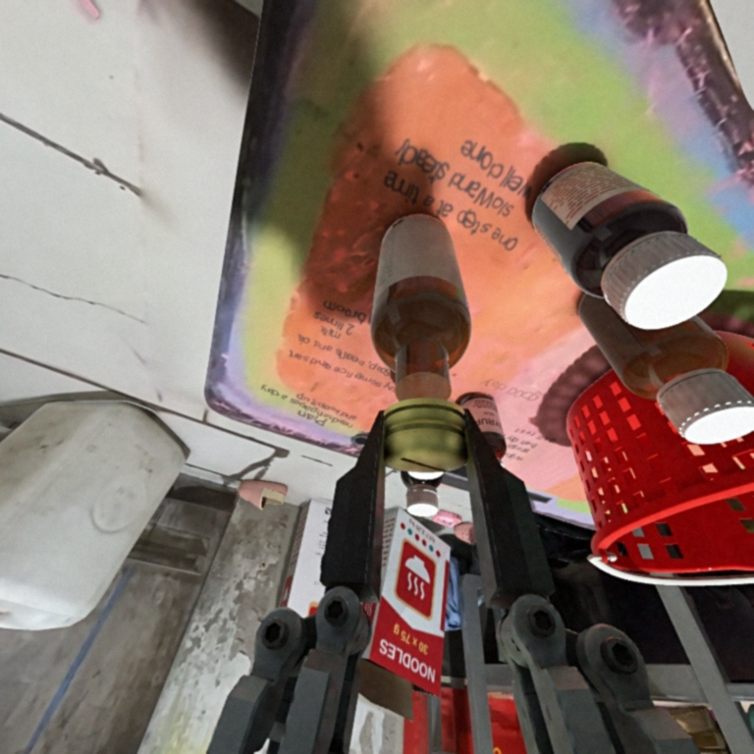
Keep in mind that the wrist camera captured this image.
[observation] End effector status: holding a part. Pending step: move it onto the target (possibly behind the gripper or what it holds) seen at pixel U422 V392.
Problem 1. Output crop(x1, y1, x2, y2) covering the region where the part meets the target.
crop(360, 330, 490, 460)
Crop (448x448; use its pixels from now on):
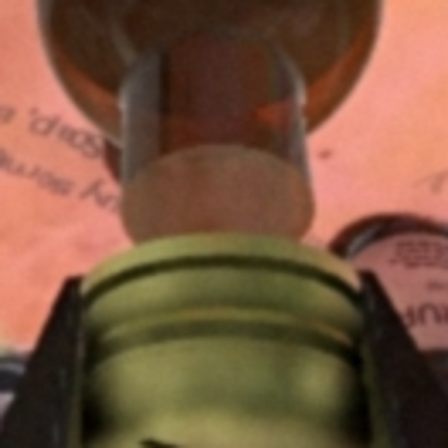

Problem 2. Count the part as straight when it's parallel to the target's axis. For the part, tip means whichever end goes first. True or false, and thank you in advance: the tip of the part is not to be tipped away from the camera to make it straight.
False

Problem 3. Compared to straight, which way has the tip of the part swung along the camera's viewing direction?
Toward the camera

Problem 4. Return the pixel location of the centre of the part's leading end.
(218, 290)

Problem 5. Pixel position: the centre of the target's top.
(216, 213)

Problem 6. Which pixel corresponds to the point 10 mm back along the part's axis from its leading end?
(221, 377)

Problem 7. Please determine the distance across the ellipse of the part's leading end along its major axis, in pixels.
281

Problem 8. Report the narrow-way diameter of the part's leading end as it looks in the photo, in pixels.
114

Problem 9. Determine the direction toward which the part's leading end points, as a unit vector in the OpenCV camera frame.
[0.04, -0.86, 0.51]

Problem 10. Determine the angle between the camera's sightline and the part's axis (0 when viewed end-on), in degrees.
66

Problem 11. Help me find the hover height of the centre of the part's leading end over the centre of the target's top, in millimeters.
9.9

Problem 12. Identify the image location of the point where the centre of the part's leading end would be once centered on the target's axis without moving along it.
(219, 281)
